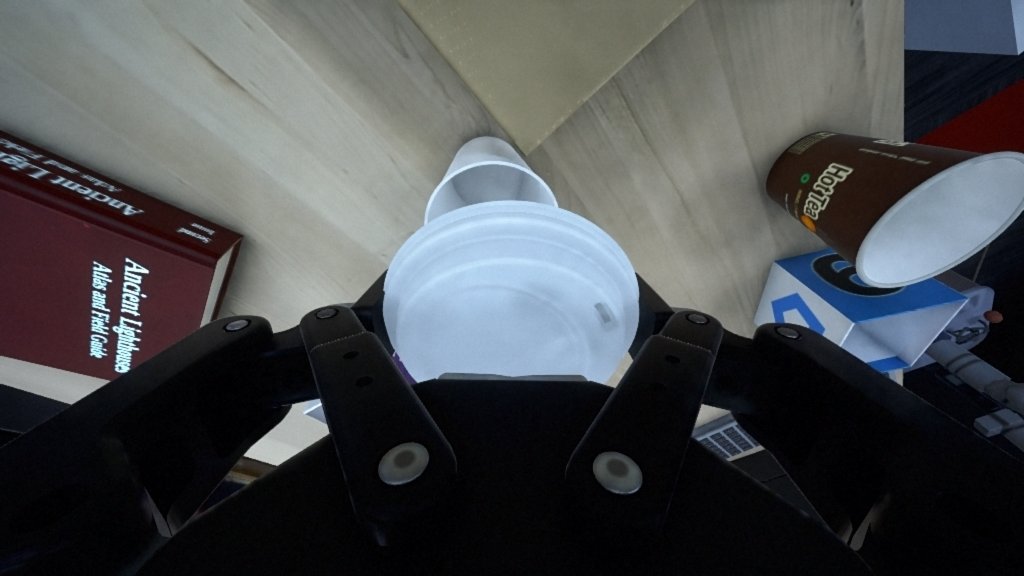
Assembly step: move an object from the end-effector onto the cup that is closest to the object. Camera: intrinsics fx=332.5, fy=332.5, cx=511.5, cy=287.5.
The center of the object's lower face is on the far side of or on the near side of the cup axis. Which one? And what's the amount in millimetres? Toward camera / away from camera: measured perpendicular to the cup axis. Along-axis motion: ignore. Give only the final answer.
Near side, 13 mm
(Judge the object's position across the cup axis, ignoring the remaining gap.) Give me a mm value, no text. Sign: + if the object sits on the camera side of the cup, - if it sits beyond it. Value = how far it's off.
13
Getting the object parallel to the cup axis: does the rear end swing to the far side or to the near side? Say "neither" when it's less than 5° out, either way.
neither
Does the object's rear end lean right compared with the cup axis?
No
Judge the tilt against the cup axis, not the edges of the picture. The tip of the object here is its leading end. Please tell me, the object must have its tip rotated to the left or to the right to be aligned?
To the left.
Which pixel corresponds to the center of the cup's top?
[493, 229]
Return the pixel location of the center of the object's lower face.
[511, 319]
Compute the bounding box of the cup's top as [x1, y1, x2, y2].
[424, 160, 560, 283]
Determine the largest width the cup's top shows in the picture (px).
136 px
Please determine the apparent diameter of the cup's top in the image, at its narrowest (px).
122 px
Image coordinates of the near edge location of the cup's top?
[485, 160]
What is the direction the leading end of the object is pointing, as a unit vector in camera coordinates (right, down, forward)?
[0.01, -0.61, 0.79]
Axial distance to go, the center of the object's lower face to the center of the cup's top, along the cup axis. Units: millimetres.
88 mm
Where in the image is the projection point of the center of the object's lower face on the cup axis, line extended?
[505, 346]
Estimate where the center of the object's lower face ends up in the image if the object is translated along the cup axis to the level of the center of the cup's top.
[496, 207]
